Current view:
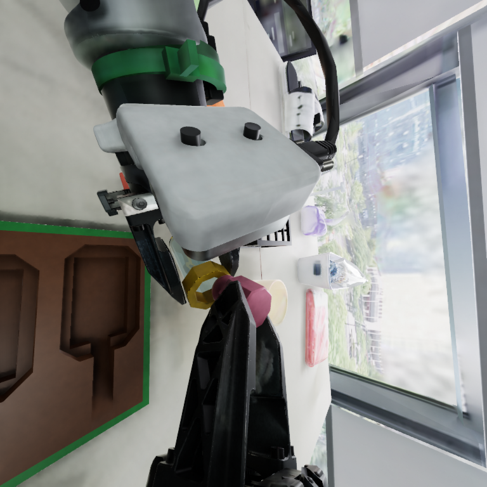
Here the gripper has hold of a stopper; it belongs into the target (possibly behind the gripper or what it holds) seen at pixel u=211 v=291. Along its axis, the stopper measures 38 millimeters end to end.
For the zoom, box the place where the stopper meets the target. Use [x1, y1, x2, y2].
[150, 220, 270, 340]
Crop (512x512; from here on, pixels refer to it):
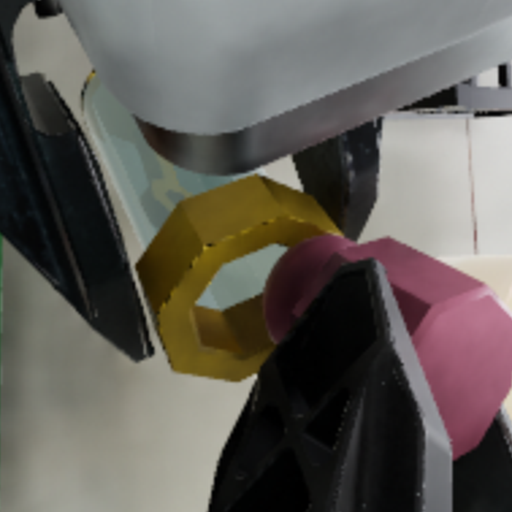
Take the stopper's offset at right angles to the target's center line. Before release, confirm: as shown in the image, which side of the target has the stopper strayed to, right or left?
Right
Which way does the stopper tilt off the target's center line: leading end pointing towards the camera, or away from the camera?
away
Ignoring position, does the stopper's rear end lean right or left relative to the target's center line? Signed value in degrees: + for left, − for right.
-15
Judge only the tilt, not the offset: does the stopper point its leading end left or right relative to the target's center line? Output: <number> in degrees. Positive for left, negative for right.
15
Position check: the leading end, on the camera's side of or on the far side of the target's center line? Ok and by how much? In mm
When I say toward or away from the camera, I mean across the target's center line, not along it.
0 mm
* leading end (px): (306, 286)
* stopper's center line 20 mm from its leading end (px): (378, 332)
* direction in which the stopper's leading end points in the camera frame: [-0.66, -0.19, 0.72]
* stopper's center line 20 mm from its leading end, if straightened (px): (358, 365)
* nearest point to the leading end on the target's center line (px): (267, 315)
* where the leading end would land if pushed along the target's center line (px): (299, 275)
